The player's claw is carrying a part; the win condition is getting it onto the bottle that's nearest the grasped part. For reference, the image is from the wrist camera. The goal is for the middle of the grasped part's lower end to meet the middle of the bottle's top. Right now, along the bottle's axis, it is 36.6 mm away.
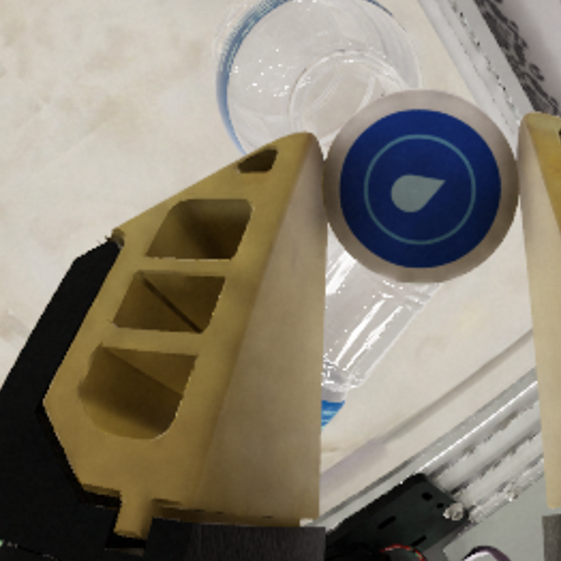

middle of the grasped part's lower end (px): (422, 177)
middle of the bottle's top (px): (365, 123)
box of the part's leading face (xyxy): [334, 88, 511, 263]
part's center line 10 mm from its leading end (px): (420, 185)
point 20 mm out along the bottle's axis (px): (392, 144)
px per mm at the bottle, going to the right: 4.3
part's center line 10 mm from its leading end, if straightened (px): (444, 195)
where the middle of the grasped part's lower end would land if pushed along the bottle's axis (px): (366, 131)

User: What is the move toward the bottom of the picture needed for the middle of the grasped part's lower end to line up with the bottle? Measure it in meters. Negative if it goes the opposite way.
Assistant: -0.0018

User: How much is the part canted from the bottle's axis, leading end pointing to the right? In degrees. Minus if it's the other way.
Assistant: 22

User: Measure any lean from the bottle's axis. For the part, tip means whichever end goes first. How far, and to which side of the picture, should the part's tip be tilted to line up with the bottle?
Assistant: 22° to the left

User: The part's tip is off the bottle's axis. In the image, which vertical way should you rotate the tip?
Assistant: Up

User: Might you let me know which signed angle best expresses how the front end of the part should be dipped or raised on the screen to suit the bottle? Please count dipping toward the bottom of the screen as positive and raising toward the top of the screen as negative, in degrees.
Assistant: -10°
